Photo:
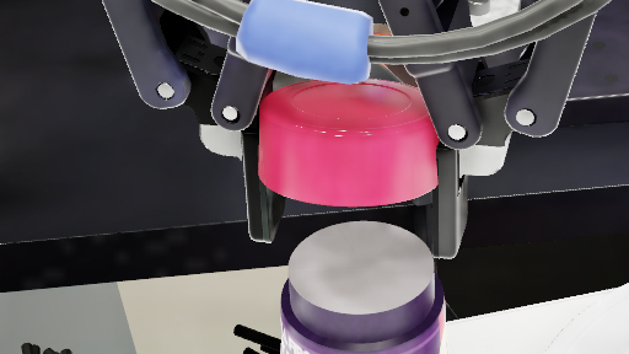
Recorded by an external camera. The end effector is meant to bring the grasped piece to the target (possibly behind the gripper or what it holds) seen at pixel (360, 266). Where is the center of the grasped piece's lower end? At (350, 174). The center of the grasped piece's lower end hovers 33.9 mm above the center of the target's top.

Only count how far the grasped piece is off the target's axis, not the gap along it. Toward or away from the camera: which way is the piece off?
Toward the camera

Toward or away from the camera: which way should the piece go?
Away from the camera

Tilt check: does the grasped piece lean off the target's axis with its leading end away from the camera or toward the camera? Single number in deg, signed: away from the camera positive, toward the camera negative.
-16.5

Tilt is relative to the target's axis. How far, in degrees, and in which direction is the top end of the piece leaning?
3.1° to the right

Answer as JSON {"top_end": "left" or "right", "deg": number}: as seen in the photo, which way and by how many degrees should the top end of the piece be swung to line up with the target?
{"top_end": "left", "deg": 3.1}

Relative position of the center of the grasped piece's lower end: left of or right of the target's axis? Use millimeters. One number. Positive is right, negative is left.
-1.8
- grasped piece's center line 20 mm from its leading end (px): (351, 105)
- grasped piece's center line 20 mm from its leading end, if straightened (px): (347, 114)
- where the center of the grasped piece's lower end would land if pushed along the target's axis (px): (354, 269)
